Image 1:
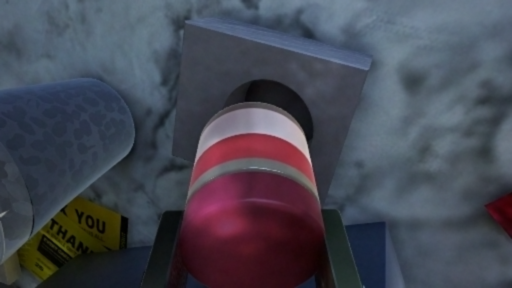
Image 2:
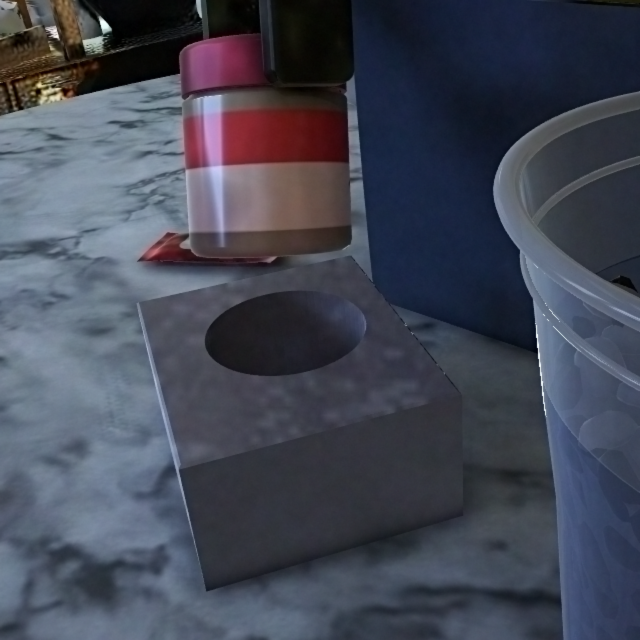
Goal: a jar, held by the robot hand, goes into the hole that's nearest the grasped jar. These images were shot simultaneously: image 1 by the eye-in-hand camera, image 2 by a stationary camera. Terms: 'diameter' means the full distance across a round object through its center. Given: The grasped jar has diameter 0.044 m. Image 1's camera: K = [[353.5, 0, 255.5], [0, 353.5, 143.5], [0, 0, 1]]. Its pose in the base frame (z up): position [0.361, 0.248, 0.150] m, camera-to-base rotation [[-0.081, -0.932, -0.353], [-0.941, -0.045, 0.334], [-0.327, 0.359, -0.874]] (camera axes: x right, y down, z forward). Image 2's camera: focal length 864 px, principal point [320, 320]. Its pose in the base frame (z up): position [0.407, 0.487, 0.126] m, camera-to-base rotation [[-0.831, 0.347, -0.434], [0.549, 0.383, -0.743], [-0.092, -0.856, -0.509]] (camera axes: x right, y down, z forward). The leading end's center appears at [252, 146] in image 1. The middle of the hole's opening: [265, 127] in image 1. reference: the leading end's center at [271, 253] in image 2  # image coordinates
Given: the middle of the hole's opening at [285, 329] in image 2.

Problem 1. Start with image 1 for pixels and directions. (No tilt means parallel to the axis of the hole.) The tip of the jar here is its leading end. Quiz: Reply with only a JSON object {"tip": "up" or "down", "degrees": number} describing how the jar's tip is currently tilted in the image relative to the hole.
{"tip": "up", "degrees": 13.0}
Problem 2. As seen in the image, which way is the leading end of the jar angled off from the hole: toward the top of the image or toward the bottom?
top
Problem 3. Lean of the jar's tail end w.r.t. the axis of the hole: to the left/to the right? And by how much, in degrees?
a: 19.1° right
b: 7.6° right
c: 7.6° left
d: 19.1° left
a
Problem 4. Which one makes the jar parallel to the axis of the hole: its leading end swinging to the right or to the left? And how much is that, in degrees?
19.1° right
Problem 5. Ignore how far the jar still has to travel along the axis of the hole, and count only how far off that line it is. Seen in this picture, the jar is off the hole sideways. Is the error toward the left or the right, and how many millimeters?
Toward the right, 2.2 mm
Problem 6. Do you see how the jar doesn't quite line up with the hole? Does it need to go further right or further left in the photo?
It needs to go further left.
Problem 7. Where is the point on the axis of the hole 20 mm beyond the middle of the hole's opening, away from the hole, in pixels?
[250, 142]
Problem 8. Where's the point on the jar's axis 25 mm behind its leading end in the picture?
[252, 187]
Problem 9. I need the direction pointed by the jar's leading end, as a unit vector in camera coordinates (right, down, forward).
[-0.01, -0.58, 0.82]
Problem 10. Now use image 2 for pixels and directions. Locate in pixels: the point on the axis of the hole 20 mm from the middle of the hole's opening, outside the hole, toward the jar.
[277, 267]
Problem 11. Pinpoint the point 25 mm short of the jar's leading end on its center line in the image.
[267, 159]
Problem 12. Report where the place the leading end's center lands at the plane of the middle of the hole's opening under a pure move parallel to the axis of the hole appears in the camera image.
[281, 326]
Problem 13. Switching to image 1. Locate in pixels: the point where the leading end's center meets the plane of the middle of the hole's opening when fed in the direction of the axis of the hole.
[269, 128]
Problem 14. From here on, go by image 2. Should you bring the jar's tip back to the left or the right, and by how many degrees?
The right, 4.7°
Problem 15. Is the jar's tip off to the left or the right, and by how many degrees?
The left, 4.7°
